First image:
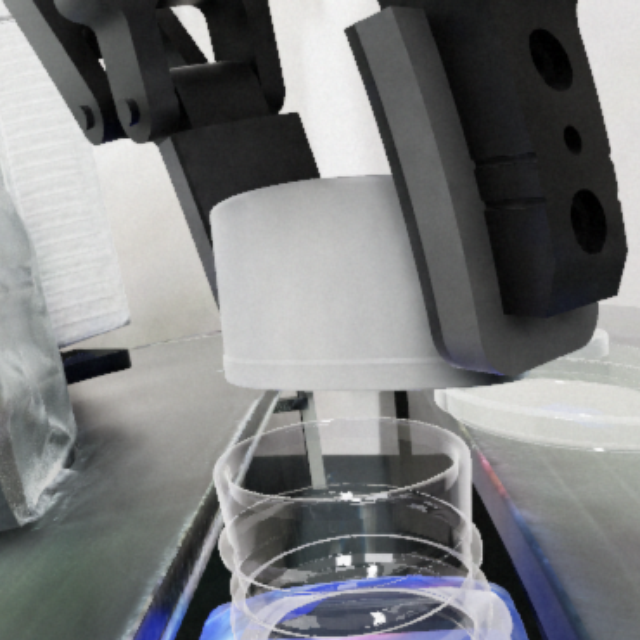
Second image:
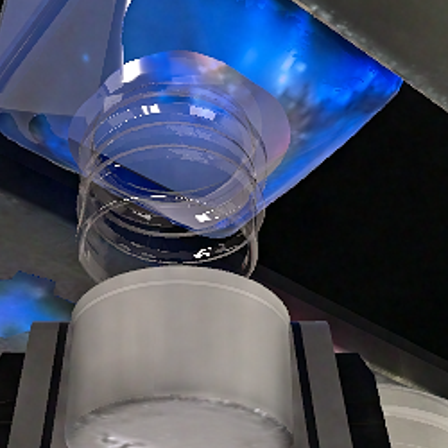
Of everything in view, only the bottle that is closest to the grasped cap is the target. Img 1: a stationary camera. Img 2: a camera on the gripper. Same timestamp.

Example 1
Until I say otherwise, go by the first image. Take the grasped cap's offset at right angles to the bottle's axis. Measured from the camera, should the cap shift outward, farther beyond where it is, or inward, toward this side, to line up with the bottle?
Inward
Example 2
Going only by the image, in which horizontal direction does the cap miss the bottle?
Rightward
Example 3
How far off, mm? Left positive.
-6.1 mm
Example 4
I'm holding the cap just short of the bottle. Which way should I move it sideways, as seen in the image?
Left.
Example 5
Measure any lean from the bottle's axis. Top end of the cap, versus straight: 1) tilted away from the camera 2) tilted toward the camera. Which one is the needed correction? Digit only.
2
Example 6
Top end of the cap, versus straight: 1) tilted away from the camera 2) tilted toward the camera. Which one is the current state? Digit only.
1
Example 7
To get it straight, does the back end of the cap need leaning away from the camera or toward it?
Toward the camera
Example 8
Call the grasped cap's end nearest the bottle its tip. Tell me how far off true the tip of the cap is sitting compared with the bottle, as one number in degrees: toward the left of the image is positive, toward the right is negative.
3.2°
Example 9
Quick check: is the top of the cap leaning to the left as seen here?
No.
